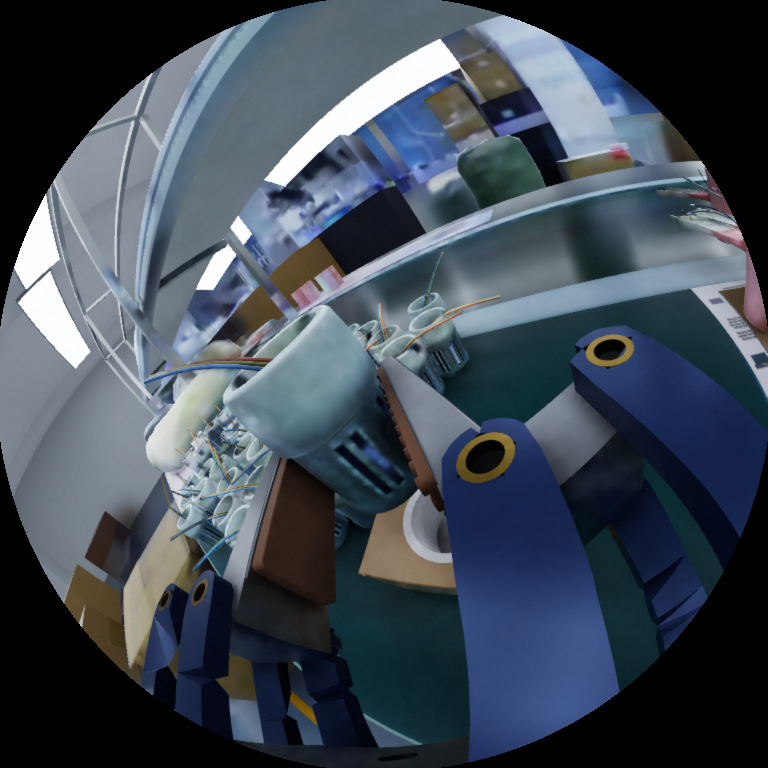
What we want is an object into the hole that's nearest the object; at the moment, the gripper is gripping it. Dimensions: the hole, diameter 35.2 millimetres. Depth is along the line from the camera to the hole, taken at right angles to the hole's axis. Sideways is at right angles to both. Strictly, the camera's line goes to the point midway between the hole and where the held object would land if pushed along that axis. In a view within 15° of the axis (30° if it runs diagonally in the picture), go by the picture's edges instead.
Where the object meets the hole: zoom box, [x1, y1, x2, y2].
[140, 210, 590, 660]
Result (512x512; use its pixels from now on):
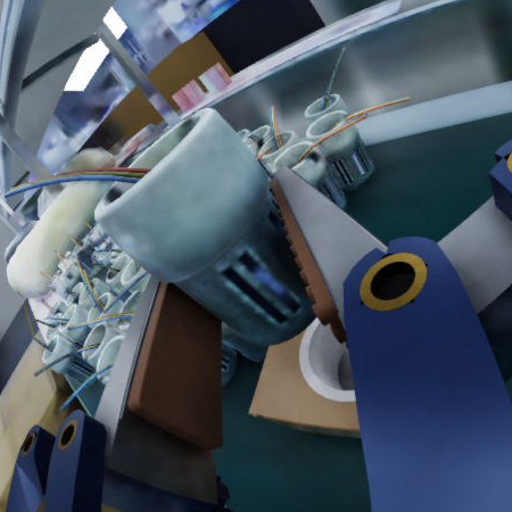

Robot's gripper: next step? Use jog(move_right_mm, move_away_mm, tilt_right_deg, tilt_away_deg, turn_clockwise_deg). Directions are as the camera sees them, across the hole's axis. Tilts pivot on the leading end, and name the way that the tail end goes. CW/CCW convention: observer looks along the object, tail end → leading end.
jog(4.9, -9.0, 0, 0, 0)

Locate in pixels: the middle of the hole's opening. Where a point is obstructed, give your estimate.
(353, 342)

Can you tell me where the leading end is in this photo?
(279, 294)

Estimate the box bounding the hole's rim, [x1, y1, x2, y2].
[308, 299, 402, 390]

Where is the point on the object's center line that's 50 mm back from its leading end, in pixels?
(155, 165)

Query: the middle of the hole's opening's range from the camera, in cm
11.1 cm

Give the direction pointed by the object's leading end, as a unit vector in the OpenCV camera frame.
[0.53, 0.70, 0.48]

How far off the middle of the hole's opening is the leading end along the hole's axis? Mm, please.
33.9 mm

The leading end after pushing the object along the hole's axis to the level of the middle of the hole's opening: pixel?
(328, 338)
